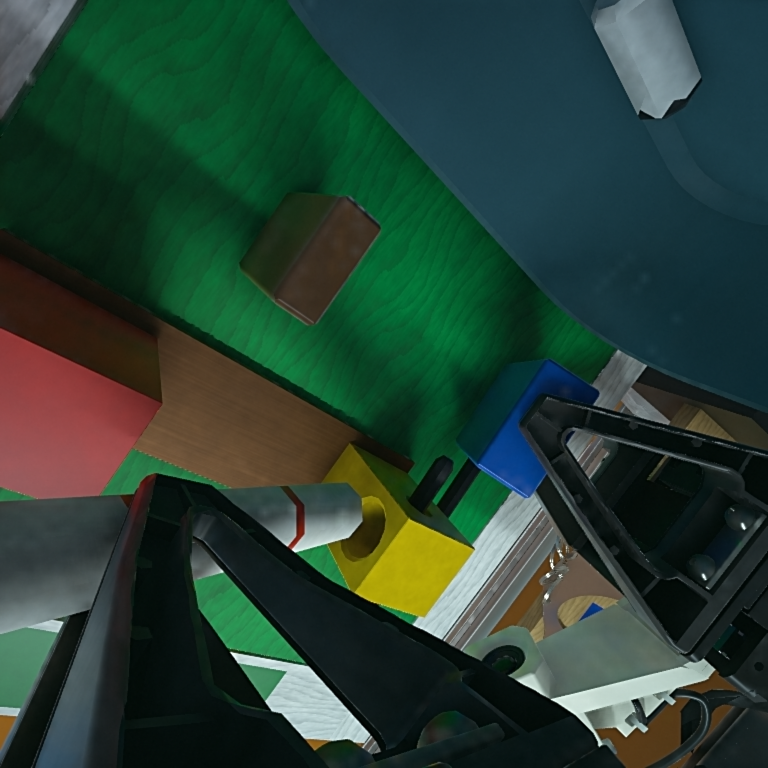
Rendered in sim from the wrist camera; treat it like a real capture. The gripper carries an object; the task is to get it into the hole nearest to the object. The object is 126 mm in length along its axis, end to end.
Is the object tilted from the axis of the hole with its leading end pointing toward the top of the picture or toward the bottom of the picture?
Up

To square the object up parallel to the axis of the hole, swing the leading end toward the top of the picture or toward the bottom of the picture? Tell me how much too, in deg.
Down, 15 degrees

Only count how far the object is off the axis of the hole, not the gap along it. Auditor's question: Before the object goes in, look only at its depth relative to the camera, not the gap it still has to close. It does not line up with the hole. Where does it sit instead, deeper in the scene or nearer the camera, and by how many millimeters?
Deeper in the scene, 1 mm

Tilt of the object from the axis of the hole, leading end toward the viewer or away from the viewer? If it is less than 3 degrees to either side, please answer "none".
Away
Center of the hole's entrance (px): (362, 527)
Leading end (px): (341, 509)
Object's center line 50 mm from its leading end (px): (245, 524)
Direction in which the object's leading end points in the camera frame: [0.40, 0.16, 0.90]
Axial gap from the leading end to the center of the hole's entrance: 11 mm
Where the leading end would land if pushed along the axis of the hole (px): (364, 519)
